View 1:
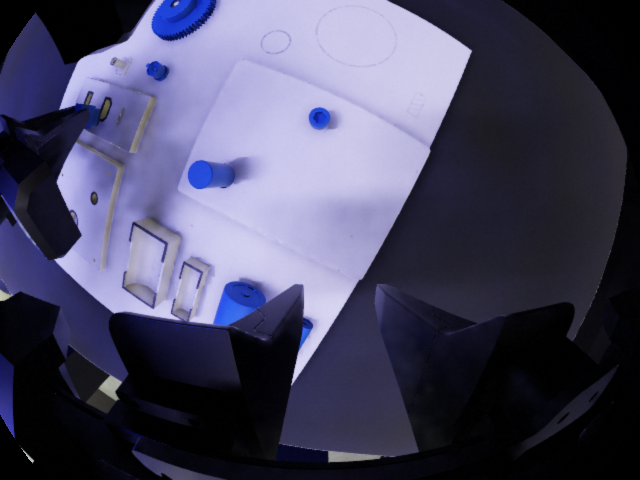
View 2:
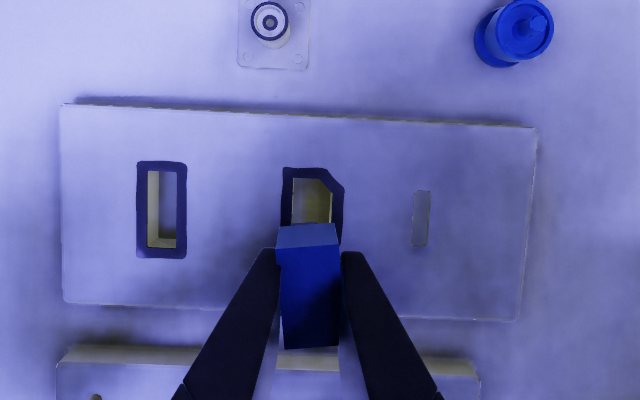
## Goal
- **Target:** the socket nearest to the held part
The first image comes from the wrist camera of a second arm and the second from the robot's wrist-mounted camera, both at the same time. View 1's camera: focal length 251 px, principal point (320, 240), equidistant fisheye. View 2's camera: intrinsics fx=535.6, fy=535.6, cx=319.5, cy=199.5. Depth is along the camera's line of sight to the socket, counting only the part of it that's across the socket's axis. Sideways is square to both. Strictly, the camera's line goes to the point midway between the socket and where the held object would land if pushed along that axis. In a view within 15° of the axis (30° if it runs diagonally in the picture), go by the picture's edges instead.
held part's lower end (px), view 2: (309, 255)
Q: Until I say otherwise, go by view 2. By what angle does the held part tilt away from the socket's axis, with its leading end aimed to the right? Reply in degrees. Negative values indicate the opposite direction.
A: -0.2
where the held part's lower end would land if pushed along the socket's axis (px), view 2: (309, 249)
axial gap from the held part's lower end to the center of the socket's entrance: 5 mm
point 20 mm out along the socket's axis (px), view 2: (312, 232)
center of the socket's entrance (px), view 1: (105, 109)
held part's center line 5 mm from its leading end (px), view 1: (93, 117)
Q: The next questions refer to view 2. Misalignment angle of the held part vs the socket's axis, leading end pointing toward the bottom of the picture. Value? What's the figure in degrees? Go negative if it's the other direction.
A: -3.5
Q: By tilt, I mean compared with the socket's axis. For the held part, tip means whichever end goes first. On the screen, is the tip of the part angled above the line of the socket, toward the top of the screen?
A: Yes
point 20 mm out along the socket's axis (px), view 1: (90, 106)
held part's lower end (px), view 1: (97, 117)
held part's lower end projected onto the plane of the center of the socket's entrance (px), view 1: (101, 118)
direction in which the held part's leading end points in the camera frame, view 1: [0.03, -0.29, 0.96]
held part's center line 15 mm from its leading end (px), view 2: (310, 276)
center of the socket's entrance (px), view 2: (311, 215)
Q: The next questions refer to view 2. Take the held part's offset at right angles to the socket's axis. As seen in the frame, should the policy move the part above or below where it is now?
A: Above
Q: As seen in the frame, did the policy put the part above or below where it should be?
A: Below
